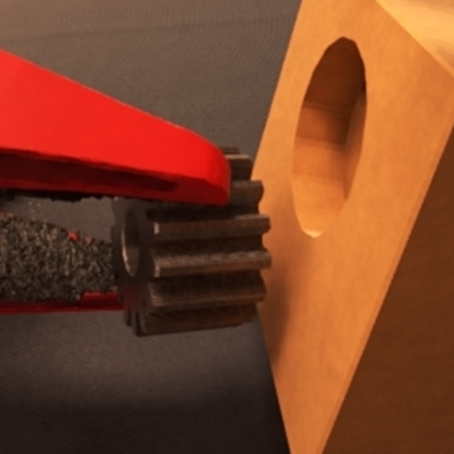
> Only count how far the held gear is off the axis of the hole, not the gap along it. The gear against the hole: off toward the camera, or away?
away
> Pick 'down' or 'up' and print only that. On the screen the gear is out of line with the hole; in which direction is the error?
down
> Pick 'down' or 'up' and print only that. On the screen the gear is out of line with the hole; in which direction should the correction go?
up
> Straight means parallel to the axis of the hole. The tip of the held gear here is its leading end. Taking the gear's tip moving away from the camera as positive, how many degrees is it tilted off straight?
9°
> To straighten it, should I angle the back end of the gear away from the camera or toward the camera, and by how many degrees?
Away from the camera, 9 degrees
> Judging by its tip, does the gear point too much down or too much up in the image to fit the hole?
up
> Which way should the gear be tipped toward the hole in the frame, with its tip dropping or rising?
dropping
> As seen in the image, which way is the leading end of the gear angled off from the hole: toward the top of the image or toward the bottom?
top
